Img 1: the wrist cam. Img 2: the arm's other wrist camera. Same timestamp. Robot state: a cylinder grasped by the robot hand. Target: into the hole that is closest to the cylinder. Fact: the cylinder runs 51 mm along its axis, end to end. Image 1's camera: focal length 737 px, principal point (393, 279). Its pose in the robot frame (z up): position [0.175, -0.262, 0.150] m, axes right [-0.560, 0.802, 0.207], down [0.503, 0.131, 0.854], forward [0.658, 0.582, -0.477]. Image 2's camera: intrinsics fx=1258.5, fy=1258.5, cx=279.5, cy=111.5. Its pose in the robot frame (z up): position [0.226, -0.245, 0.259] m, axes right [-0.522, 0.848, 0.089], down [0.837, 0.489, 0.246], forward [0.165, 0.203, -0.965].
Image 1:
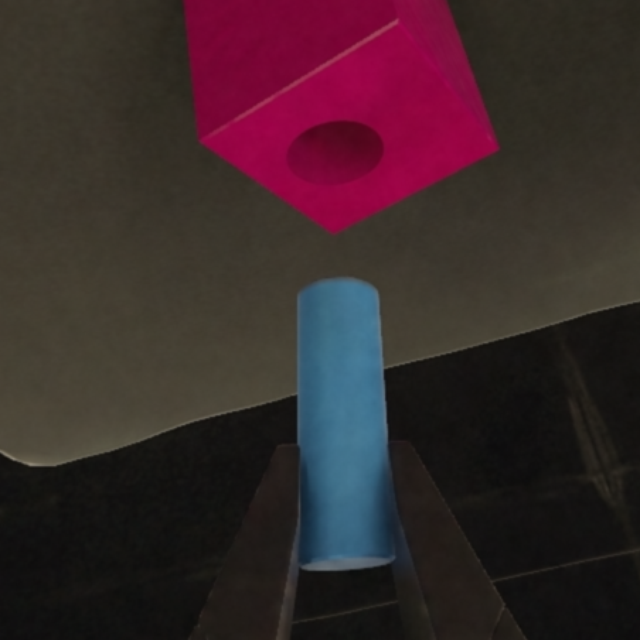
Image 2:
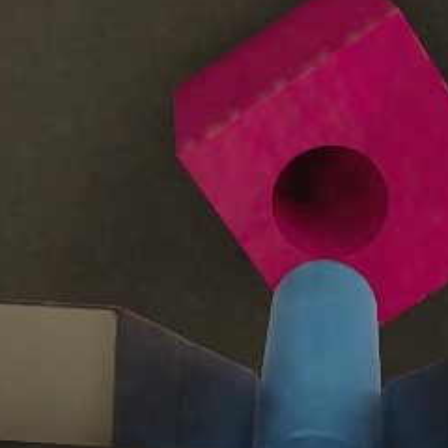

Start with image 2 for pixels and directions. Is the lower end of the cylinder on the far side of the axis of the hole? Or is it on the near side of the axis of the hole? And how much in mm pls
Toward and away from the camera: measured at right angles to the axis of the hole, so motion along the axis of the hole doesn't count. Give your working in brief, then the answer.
Image 2: leading end at (324, 307), hole at (330, 202)
Image 1: leading end at (338, 293), hole at (335, 154)
Let g be the gap along the axis, d the offset away from image 2's camera, and s the offset to the right in image 2
s ≈ -6.7 mm
In image 2 it looks 14.6 mm out along the axis: 0.34 g + 0.94 d + 0.04 s = 14.6
In image 1 it looks 26.7 mm out along the axis: 0.78 g + 0.61 d - 0.13 s = 26.7
Solving: g = 28.9 mm, d = 5.4 mm
Answer: 5.4 mm to the far side
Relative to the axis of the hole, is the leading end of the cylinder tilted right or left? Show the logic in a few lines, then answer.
Leading end at (324, 307)
30 mm back along its center line: (321, 404)
If it were straight, that would be at (352, 398)
The difference has a component of 32.0 px left
At about 7.64 px/mm, that's 32.0 / 7.64 = 4.2 mm
Its rear end leans asin(4.2 / 30) = 8° that way, so its leading end points right
Answer: right
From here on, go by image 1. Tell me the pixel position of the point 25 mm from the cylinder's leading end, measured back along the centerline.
(342, 414)
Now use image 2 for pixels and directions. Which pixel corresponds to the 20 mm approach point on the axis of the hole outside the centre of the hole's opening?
(346, 241)
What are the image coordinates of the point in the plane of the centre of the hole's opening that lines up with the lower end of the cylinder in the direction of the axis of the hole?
(304, 242)
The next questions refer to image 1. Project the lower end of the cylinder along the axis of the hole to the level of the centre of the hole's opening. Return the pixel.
(315, 178)
